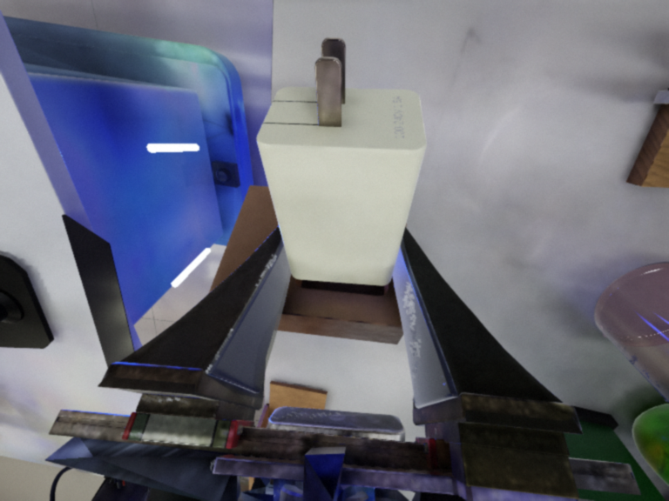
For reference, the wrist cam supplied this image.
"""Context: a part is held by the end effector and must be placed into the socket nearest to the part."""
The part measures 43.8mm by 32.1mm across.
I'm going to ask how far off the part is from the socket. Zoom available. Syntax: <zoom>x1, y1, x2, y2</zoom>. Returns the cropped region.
<zoom>160, 20, 530, 390</zoom>
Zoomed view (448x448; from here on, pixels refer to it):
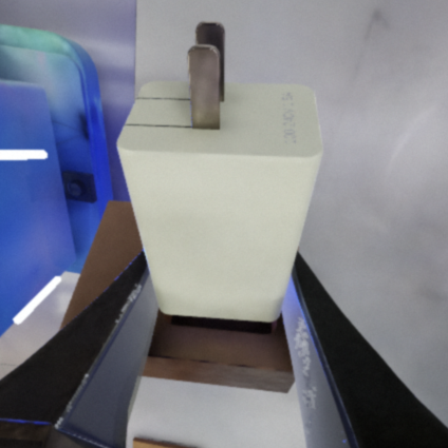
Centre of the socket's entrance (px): (222, 292)
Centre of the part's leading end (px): (221, 282)
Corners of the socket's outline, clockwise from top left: (176, 256), (278, 264), (276, 335), (161, 323)
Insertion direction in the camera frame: [0.03, 0.53, 0.85]
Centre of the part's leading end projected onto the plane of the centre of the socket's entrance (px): (221, 297)
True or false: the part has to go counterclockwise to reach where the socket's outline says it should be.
False.
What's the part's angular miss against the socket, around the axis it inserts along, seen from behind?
2 degrees counterclockwise
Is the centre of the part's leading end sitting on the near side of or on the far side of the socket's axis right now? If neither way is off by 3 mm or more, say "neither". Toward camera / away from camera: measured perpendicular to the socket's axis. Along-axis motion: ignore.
neither
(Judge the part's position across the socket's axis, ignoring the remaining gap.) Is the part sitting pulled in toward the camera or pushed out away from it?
Pulled in toward the camera, 2.0 mm.
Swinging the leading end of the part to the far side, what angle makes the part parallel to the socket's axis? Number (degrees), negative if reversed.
5
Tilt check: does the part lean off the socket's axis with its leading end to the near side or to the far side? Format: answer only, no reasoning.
Near side
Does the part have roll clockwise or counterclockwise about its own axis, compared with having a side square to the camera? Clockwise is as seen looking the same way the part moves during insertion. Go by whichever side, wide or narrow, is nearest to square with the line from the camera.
Clockwise
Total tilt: 5°
